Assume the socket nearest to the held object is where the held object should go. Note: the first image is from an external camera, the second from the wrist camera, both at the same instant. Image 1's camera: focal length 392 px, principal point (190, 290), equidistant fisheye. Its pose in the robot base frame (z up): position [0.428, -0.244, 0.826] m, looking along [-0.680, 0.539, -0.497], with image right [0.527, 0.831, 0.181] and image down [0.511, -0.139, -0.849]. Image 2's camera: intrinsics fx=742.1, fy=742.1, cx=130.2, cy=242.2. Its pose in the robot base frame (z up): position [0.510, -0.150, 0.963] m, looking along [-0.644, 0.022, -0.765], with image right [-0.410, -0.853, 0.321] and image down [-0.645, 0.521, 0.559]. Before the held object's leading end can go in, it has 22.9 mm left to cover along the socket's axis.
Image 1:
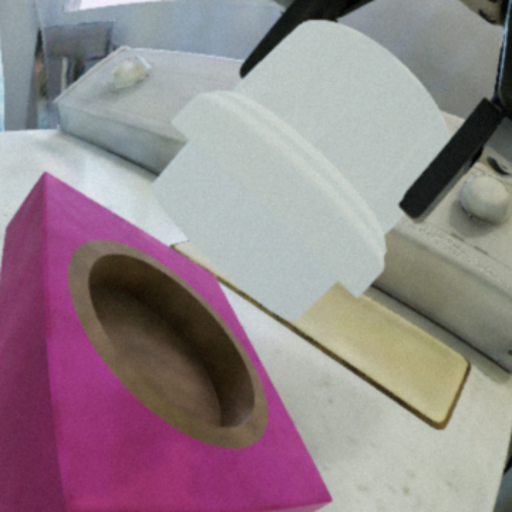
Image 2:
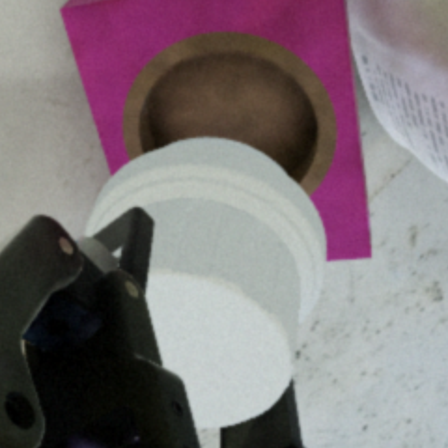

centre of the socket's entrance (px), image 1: (179, 333)
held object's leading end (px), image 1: (227, 249)
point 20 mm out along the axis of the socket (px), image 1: (231, 284)
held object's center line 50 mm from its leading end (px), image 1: (342, 126)
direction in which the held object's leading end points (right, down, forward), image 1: [-0.66, 0.69, 0.30]
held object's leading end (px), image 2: (212, 214)
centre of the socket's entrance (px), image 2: (226, 136)
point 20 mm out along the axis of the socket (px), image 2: (217, 165)
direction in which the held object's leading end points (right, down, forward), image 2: [0.22, -0.60, 0.77]
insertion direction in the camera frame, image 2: [0.23, -0.57, 0.79]
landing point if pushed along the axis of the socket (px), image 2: (221, 179)
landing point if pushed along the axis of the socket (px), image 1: (175, 299)
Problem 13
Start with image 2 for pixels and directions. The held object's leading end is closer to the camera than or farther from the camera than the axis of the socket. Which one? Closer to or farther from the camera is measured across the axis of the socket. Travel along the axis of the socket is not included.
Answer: farther
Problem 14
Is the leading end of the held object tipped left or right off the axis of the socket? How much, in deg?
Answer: left, 1°
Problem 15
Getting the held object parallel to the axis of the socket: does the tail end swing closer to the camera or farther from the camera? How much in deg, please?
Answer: closer, 2°
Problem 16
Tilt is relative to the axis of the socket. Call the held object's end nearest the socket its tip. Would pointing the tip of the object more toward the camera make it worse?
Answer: Yes
